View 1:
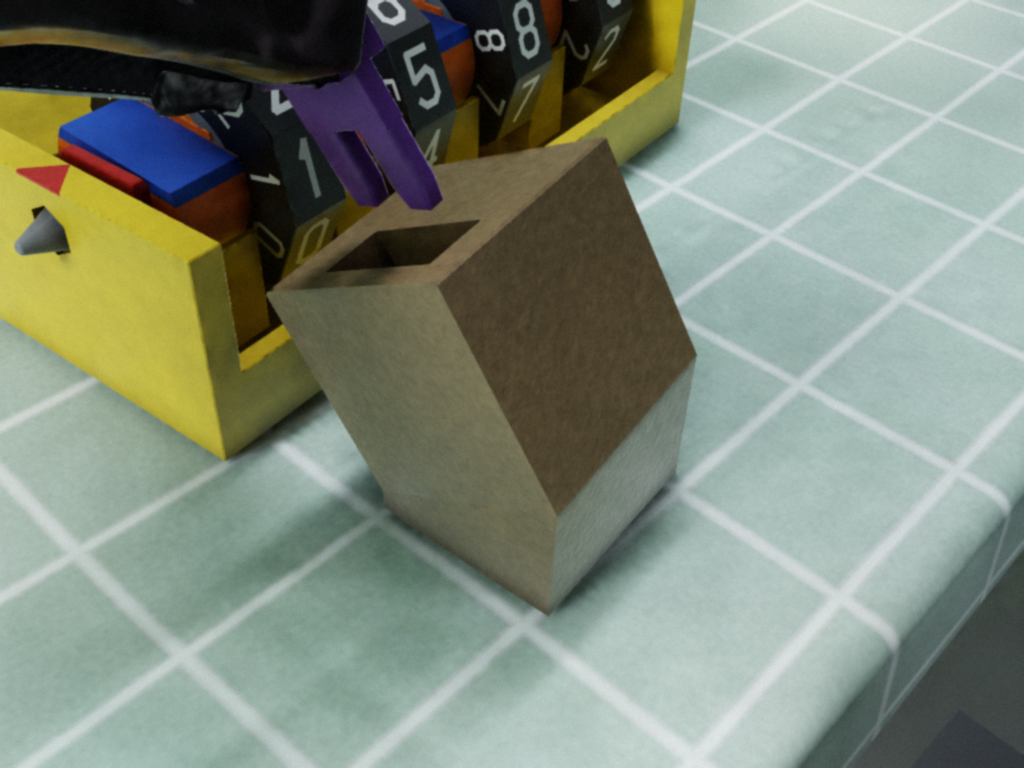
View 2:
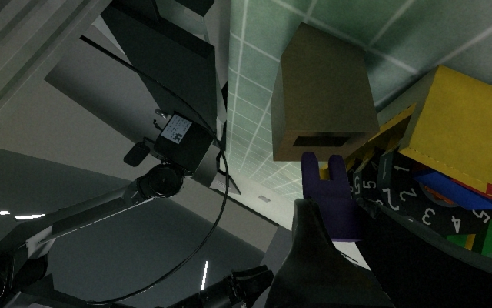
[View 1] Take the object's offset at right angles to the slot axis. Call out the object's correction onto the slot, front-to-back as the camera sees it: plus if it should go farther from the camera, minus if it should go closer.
-5.3 mm
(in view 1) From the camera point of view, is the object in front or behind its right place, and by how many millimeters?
Behind, 5.3 mm
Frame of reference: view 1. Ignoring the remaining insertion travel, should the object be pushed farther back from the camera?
No.
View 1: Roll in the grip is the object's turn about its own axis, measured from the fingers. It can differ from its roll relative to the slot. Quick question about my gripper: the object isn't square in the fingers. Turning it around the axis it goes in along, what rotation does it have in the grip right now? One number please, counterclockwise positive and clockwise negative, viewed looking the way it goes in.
-8.5°
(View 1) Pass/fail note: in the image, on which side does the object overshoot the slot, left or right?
Right
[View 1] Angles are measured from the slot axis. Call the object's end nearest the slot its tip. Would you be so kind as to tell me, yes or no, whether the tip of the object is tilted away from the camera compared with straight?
Yes
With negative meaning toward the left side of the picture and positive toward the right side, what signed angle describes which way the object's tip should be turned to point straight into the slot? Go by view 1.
-3.3°
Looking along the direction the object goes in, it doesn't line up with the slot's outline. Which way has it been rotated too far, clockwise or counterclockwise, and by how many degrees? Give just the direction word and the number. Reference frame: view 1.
clockwise 8.4
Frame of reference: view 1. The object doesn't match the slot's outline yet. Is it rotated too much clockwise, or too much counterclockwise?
It's rotated too much clockwise.
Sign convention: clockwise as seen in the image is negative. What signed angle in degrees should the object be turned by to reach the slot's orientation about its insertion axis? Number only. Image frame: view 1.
8.4
